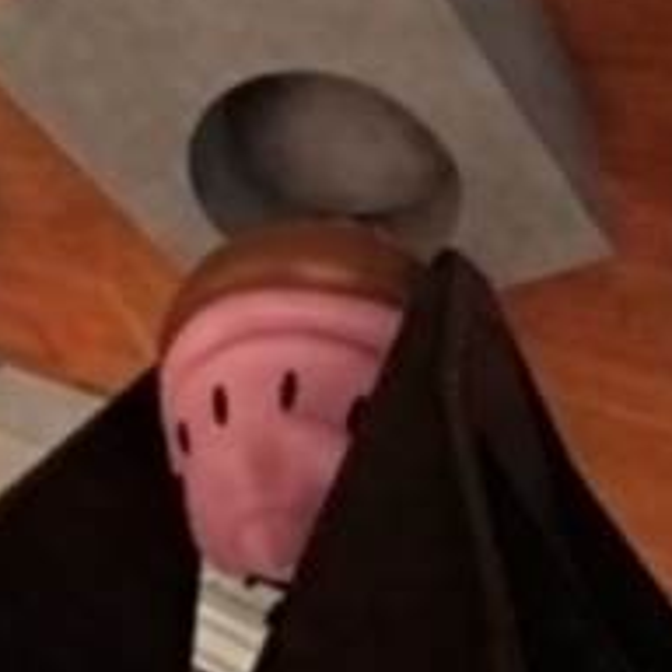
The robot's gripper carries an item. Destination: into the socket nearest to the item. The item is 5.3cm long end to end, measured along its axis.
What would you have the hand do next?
Tilt the item's back end 9.6° away from the viewer, pivoting on its leading end. Shift the item 9.1 mm to the left and 6.2 mm toward the viewer. Then push it straight in.
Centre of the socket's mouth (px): [319, 190]
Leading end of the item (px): [346, 277]
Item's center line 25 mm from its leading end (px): [321, 382]
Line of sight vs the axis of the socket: 42.9°
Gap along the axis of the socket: 13.5 mm
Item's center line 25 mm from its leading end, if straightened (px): [317, 400]
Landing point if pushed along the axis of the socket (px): [358, 226]
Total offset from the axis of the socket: 11.0 mm
